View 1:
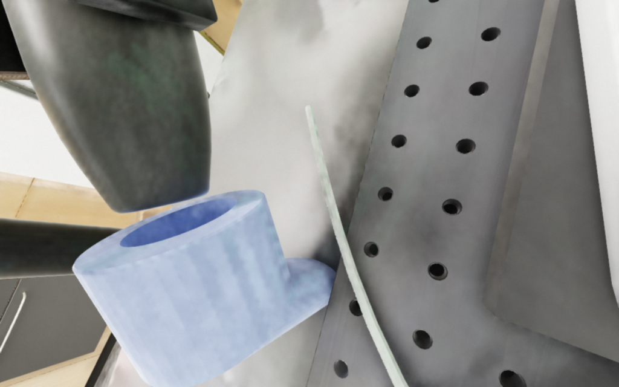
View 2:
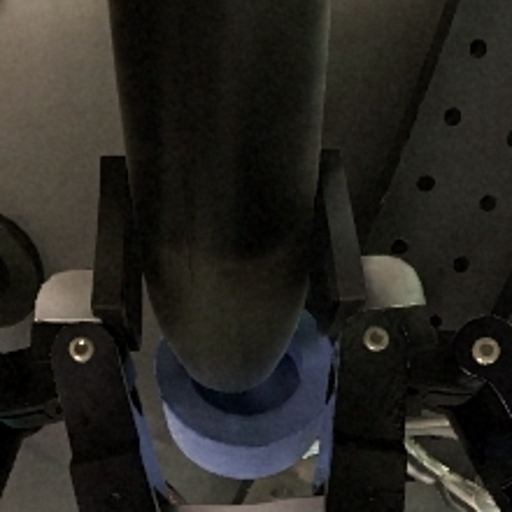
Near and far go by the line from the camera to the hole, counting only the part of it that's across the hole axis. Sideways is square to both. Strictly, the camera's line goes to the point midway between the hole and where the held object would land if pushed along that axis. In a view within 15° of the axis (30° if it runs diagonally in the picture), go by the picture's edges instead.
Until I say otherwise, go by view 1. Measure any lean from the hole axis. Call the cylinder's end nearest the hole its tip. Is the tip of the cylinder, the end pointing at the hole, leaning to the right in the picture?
No

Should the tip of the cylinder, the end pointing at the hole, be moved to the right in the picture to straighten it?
Yes

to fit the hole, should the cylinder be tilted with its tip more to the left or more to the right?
right

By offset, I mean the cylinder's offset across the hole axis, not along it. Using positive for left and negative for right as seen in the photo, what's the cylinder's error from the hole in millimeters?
+2.7 mm

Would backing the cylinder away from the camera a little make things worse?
Yes

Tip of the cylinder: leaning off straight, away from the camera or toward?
Toward
